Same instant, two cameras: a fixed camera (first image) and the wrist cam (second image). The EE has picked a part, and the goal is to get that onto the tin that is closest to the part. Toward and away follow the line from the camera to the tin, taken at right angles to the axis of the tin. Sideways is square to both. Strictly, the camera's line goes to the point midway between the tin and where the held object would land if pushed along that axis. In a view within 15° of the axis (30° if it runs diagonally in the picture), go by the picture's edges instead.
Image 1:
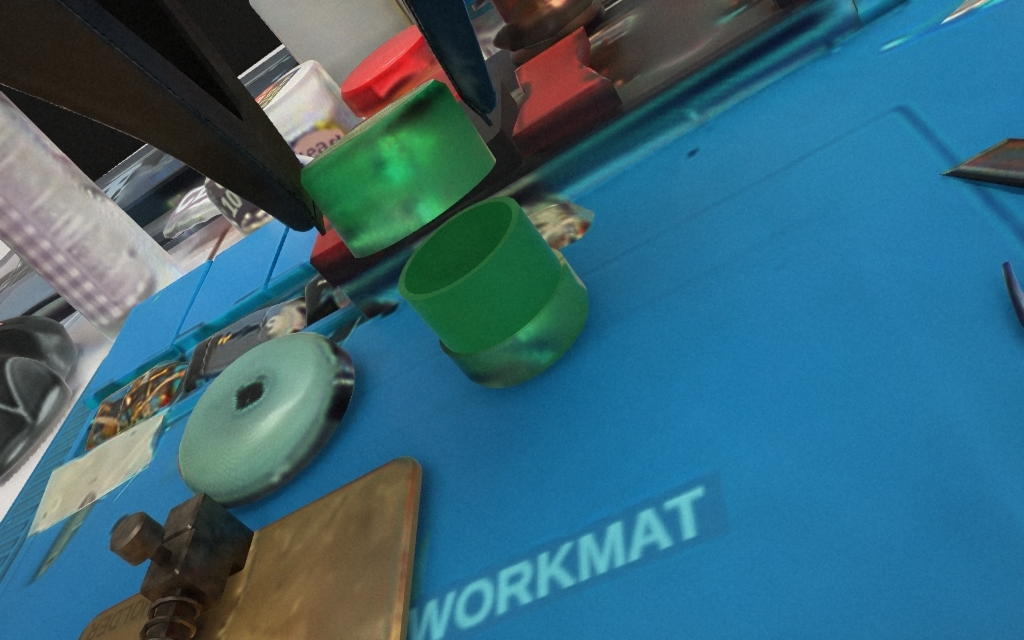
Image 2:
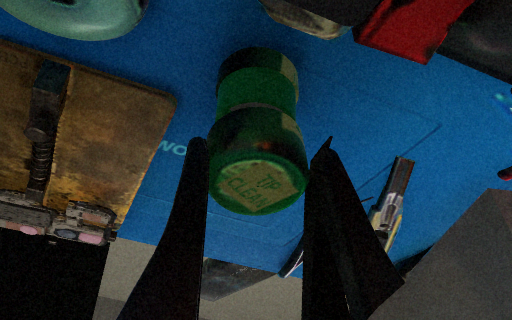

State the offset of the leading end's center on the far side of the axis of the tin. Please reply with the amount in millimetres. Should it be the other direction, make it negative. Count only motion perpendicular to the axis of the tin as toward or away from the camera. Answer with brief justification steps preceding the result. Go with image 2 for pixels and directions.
Image 2: leading end at [254, 145], tin at [255, 127]
Image 1: leading end at [424, 206], tin at [457, 246]
Let g be the gap along the axis, d the offset away from image 2's camera, and s the offset to the right in image 2
s ≈ 0.0 mm
In image 2 it looks 5.5 mm out along the axis: 0.77 g + 0.63 d = 5.5
In image 1 it looks 9.0 mm out along the axis: 0.92 g - 0.39 d + 0.02 s = 9.0
Solving: g = 8.9 mm, d = -2.1 mm
So: -2.1

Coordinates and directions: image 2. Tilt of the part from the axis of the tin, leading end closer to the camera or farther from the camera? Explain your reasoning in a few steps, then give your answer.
If it were straight, the part would be seen about 53° from end-on
It's seen about 43° from end-on
Its tail end leans 53 - 43 = 10° closer to the camera, so its leading end points farther from the camera
So: Farther

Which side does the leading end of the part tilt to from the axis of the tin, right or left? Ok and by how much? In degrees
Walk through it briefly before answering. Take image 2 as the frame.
Leading end at [254, 145]
10 mm back along its center line: [256, 168]
If it were straight, that would be at [253, 172]
The difference has a component of 2.9 px right
At about 3.41 px/mm, that's 2.9 / 3.41 = 0.9 mm
Its tail end leans asin(0.9 / 10) = 5° that way, so its leading end points left
So: 5 degrees left

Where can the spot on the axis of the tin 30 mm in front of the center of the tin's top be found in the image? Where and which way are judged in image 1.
[347, 112]

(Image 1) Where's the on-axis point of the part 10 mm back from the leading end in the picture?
[390, 158]

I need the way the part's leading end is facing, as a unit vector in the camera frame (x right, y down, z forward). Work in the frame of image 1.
[0.54, 0.78, 0.32]

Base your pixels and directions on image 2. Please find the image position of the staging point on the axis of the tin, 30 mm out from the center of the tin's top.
[251, 208]

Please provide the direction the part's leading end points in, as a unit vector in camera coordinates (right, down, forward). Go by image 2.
[-0.05, -0.70, 0.71]

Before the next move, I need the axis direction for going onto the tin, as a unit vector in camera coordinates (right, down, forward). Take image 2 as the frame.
[0.04, -0.82, 0.58]

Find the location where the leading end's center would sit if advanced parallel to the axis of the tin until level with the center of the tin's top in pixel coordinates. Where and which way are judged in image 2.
[255, 122]

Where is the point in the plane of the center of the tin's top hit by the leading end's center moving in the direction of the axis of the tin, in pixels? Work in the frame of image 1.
[453, 243]

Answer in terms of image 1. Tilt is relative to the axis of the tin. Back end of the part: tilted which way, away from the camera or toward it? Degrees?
Away from the camera, 10°

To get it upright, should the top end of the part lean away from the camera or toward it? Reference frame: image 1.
toward

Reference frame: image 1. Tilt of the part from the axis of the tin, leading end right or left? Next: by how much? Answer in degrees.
4 degrees left

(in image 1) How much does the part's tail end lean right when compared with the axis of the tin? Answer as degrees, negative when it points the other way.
4
